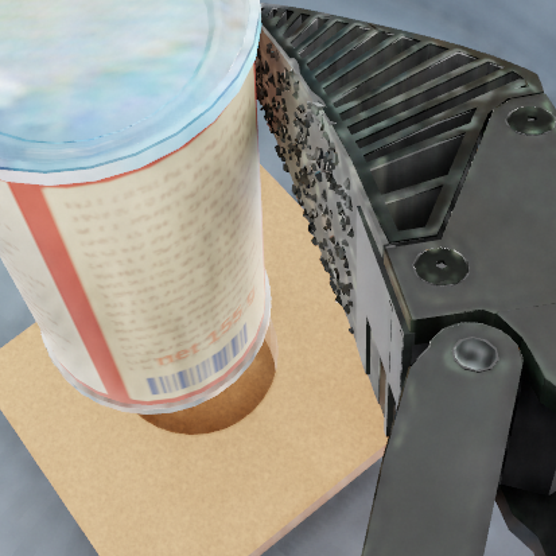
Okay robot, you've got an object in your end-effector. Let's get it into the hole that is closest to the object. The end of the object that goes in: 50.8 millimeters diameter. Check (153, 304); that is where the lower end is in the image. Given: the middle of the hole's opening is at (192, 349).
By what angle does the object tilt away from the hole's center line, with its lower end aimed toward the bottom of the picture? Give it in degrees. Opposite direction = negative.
8

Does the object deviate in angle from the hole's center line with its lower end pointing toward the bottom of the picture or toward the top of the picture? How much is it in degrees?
down, 8°

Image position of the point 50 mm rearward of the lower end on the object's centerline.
(116, 175)

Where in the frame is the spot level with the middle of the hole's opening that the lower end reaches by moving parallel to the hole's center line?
(182, 388)

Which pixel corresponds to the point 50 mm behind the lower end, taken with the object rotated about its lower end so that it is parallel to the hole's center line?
(122, 210)

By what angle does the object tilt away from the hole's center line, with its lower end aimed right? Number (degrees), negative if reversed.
1

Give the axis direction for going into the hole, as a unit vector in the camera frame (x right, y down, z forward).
[0.15, 0.39, 0.91]

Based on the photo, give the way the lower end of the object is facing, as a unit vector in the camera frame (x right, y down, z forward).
[0.17, 0.51, 0.84]

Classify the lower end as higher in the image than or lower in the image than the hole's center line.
lower

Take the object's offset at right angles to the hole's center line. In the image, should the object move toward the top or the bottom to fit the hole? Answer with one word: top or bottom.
top

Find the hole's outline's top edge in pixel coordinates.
(189, 270)

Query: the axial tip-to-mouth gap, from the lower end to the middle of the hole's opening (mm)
81.3 mm

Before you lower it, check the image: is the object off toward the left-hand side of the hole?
Yes

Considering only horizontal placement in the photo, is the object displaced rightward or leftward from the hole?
It's displaced leftward.

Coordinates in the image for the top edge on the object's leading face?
(153, 207)

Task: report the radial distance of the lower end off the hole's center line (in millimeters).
12.7 mm
